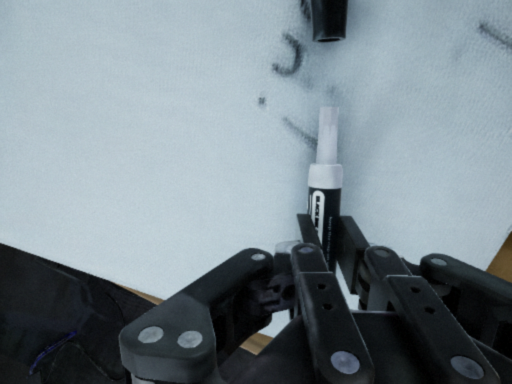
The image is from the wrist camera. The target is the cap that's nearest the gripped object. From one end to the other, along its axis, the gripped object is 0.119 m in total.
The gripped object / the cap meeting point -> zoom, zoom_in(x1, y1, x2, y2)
zoom_in(230, 30, 410, 210)
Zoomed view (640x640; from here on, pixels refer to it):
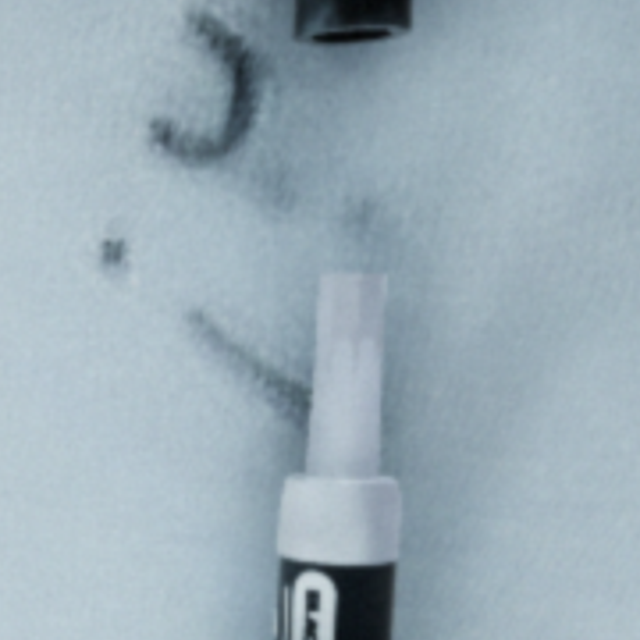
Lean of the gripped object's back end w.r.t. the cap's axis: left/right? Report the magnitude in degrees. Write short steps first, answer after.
Leading end at (353, 275)
30 mm back along its center line: (340, 496)
If it were straight, that would be at (348, 492)
The difference has a component of 7.9 px left
At about 7.25 px/mm, that's 7.9 / 7.25 = 1.1 mm
Its back end leans asin(1.1 / 30) = 2° that way, so its leading end points right
Answer: Left, 2 degrees
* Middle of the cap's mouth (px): (351, 35)
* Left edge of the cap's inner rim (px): (311, 38)
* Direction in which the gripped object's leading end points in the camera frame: [0.02, -0.98, -0.18]
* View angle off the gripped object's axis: 86 degrees
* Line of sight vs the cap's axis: 82 degrees
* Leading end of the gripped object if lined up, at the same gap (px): (346, 274)
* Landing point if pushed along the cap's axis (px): (358, 32)
